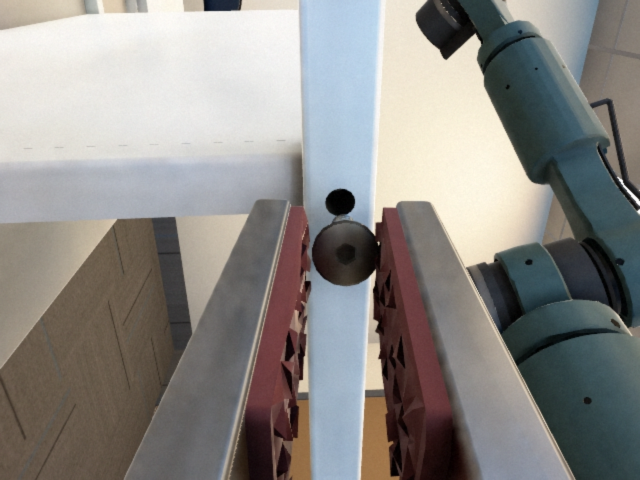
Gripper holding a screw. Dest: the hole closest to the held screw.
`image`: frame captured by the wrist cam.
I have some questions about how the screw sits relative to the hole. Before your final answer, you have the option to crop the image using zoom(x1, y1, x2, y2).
zoom(230, 160, 450, 380)
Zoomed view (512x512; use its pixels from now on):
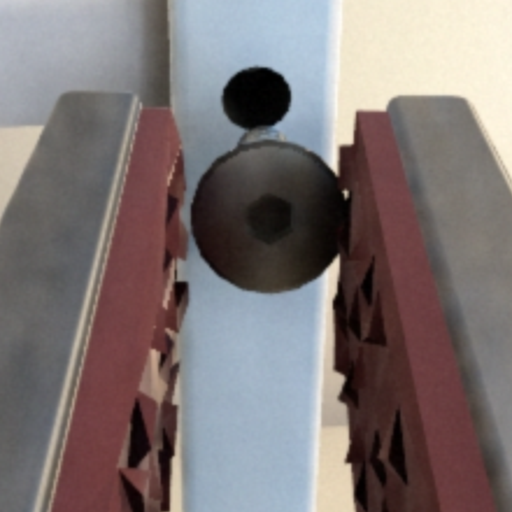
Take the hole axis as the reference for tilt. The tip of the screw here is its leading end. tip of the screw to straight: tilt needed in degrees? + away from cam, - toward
-18°
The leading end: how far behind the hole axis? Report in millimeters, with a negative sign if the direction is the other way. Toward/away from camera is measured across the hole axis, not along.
3
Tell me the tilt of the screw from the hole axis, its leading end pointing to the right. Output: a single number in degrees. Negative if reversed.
1
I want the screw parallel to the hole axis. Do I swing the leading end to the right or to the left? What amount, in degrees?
1 degree left
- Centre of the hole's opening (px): [256, 99]
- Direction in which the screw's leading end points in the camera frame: [0.03, -0.20, 0.98]
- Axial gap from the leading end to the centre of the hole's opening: 5 mm
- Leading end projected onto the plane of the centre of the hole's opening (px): [257, 124]
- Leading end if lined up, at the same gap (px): [262, 125]
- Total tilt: 18 degrees
